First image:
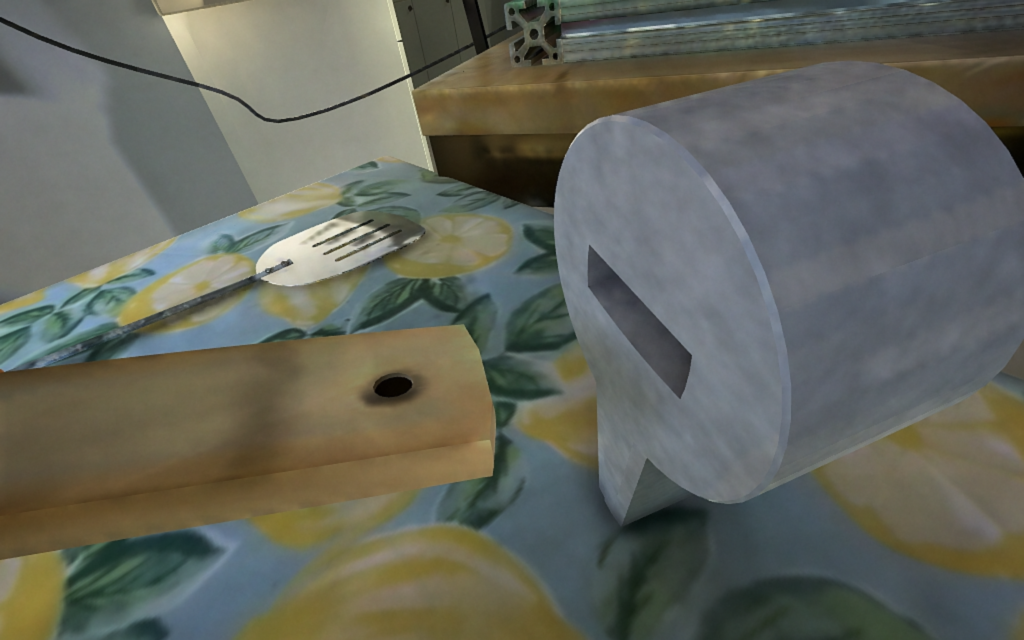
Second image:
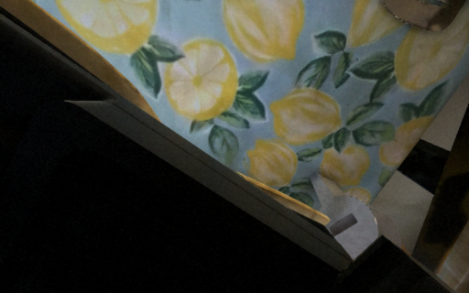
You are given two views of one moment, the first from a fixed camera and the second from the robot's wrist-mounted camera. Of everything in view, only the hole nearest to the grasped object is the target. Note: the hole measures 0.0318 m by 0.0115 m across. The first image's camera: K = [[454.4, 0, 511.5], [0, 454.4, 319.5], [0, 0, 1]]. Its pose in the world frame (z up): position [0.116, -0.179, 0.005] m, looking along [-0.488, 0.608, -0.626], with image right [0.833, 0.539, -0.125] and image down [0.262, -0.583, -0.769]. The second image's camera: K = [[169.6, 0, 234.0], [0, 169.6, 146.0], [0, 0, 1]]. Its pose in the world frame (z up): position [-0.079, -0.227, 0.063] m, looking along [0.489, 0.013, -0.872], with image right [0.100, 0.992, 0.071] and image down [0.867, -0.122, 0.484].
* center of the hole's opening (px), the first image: (630, 316)
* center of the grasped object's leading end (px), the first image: (488, 387)
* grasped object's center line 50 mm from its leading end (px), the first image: (80, 441)
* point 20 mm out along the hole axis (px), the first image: (524, 353)
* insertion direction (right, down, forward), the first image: [0.93, -0.31, 0.19]
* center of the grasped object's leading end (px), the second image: (320, 226)
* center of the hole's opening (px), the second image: (342, 224)
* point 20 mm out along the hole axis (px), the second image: (329, 219)
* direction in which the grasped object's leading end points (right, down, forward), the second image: [0.75, 0.44, 0.49]
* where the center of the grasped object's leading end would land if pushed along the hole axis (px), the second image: (338, 233)
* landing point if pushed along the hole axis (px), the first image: (662, 324)

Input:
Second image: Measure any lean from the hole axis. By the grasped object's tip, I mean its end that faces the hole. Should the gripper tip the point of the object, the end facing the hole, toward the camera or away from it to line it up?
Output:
Toward the camera

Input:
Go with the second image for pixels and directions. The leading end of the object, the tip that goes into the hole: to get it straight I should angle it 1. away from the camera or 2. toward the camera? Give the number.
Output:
2

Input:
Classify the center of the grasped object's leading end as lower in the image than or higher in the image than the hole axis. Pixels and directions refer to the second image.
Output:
lower

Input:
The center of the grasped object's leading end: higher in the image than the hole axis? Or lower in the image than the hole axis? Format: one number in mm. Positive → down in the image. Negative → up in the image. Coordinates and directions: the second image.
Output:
+9.9

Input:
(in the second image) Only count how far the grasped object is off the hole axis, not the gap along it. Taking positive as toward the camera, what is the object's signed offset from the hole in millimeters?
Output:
-1.4 mm

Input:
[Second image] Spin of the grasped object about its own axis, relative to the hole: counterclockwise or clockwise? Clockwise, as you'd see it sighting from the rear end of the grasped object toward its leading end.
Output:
counterclockwise

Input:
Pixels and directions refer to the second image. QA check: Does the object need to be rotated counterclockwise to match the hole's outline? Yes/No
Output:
No

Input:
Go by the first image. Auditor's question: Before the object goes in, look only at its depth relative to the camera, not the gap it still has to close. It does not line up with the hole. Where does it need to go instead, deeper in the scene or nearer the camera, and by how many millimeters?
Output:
Deeper in the scene, 9.6 mm

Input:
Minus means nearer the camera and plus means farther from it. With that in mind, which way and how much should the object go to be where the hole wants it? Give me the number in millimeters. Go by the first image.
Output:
+9.6 mm
